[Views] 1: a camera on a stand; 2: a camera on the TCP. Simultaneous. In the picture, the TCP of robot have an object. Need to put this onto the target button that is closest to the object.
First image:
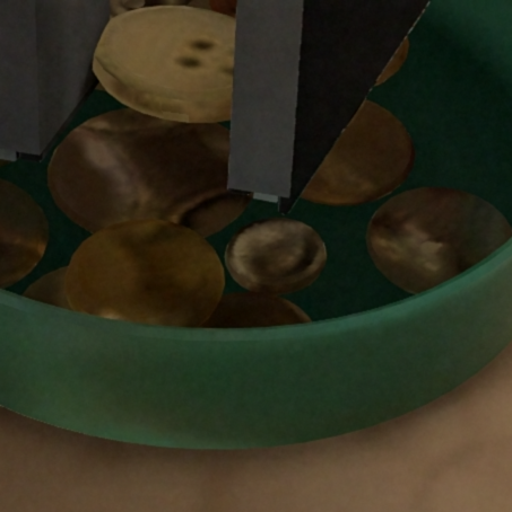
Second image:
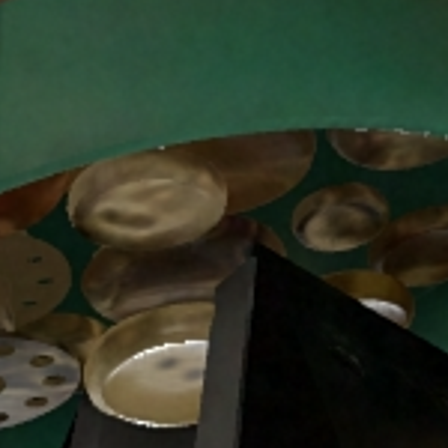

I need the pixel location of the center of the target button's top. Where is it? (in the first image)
(153, 167)
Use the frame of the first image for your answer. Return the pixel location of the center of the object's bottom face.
(188, 79)
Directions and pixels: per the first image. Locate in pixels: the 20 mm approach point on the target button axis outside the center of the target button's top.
(140, 27)
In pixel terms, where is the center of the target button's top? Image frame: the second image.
(186, 281)
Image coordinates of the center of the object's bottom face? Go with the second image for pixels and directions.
(182, 346)
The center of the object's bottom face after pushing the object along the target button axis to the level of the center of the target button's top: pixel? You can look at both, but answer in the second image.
(169, 258)
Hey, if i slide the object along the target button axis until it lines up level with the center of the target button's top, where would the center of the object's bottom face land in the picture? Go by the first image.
(192, 145)
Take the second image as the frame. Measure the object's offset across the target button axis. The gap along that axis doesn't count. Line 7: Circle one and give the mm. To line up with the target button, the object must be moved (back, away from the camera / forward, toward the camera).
Back, away from the camera, 5.7 mm
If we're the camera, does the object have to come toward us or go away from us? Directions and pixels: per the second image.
away from us
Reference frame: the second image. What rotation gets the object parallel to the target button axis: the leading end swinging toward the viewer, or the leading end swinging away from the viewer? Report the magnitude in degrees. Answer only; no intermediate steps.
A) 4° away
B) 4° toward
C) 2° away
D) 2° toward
B
